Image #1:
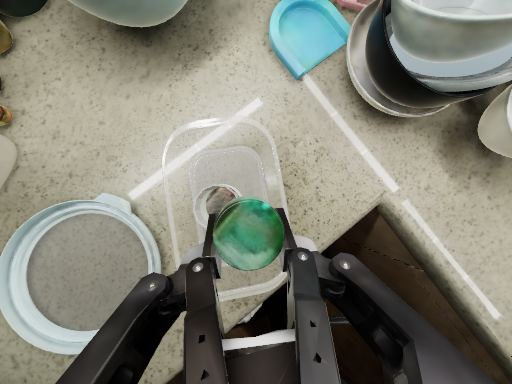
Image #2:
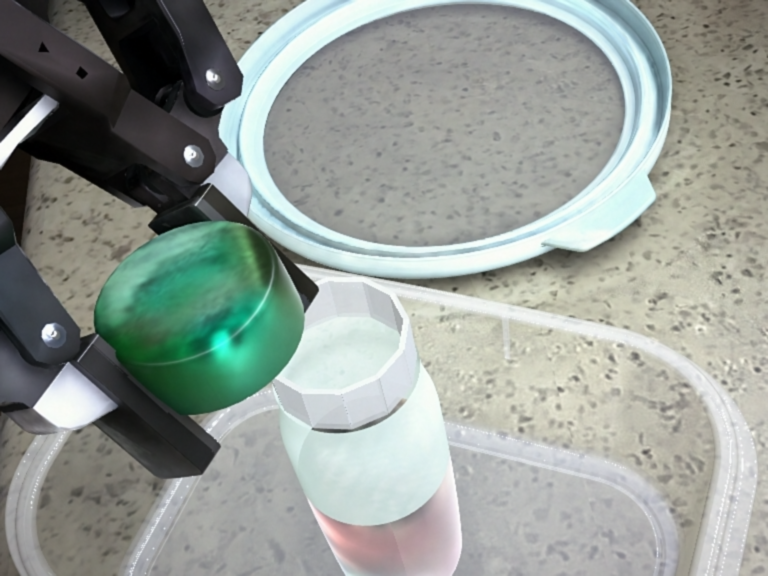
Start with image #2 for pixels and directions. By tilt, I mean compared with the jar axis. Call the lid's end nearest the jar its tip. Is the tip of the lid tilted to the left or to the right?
The tip is tilted to the right.
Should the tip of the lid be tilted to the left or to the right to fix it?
The tip should be tilted to the left.
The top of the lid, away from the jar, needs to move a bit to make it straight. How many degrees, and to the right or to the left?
6.0° to the right
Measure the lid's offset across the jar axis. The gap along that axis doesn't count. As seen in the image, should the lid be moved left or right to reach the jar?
Right
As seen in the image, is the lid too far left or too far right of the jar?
Too far left
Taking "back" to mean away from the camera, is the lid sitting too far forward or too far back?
too far forward
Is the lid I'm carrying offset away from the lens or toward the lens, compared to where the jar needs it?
It's offset toward the lens.
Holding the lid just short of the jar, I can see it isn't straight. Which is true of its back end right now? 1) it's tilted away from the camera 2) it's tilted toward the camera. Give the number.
1
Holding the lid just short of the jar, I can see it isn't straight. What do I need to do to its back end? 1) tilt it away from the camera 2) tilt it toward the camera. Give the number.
2
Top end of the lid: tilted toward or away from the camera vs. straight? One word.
away
